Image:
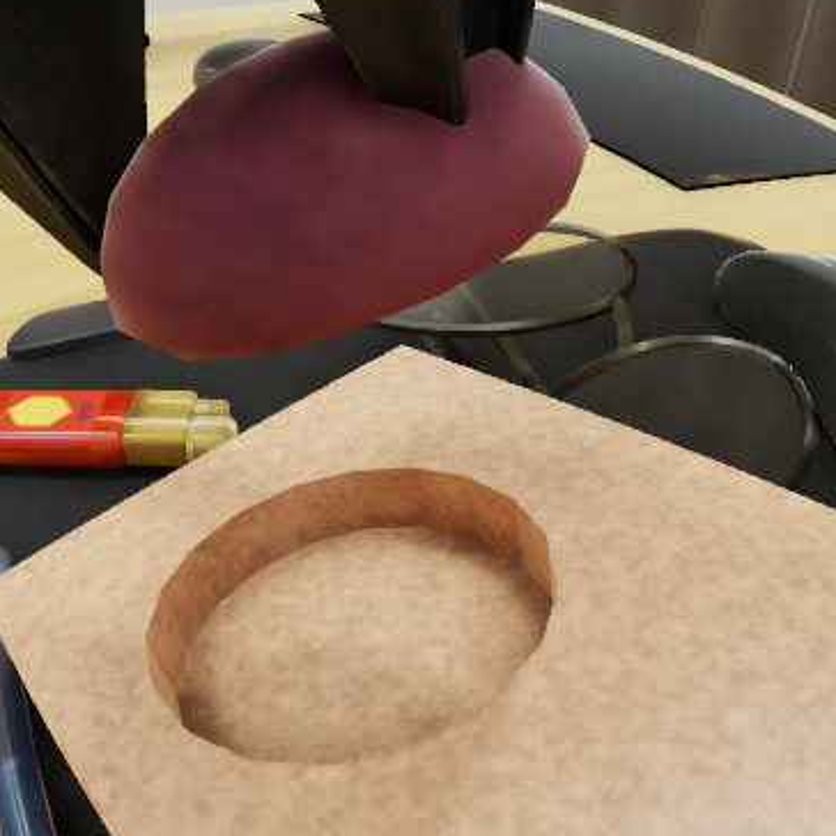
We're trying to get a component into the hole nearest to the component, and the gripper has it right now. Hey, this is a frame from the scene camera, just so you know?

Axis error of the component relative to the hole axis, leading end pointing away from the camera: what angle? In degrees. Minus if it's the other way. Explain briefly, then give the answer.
If it were straight, the component would be seen about 74° from end-on
It's seen about 71° from end-on
Its rear end leans 74 - 71 = 3° toward the camera, so its leading end points away from the camera
Answer: 3
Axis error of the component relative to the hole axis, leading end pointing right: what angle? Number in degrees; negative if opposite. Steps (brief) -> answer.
Leading end at (350, 227)
10 mm back along its center line: (304, 114)
If it were straight, that would be at (324, 107)
The difference has a component of 20.9 px left
At about 13.21 px/mm, that's 20.9 / 13.21 = 1.6 mm
Its rear end leans asin(1.6 / 10) = 9° that way, so its leading end points right
Answer: 9
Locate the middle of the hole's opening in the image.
(343, 590)
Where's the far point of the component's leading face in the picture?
(323, 173)
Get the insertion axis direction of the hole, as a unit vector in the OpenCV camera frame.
[0.18, 0.80, 0.57]
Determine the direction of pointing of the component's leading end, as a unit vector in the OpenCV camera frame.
[0.32, 0.73, 0.60]
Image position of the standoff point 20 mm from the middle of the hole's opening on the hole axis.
(295, 431)
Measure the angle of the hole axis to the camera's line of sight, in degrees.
49 degrees
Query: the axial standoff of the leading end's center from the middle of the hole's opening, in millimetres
37.8 mm
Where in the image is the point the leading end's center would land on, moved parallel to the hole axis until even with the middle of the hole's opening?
(427, 578)
